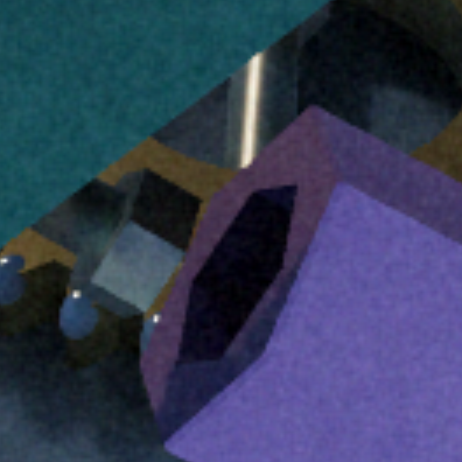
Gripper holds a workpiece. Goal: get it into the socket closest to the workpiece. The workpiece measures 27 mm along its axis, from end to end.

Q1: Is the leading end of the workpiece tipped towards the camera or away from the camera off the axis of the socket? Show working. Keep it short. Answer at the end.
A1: If it were straight, the workpiece would be seen about 71° from end-on
It's seen about 76° from end-on
Its tail end leans 76 - 71 = 5° away from the camera, so its leading end points towards the camera
=> Towards

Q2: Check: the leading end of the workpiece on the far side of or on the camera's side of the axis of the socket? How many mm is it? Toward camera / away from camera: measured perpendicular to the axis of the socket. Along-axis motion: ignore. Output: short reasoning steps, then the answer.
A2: Leading end at (162, 258), socket at (236, 274)
Gap along the axis ≈ 5.0 mm
Pushed straight in, it lands at (218, 287)
Its miss has a component of 10.2 px away from the camera
Scale that way ≈ 4.37 px/mm
Offset = 10.2 / 4.37 = 2.3 mm
=> Far side, 2.3 mm
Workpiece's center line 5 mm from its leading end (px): (106, 227)
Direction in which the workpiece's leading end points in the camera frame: [0.83, 0.48, 0.29]
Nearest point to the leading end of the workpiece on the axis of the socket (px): (180, 245)
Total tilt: 5°
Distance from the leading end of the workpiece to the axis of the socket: 2.8 mm
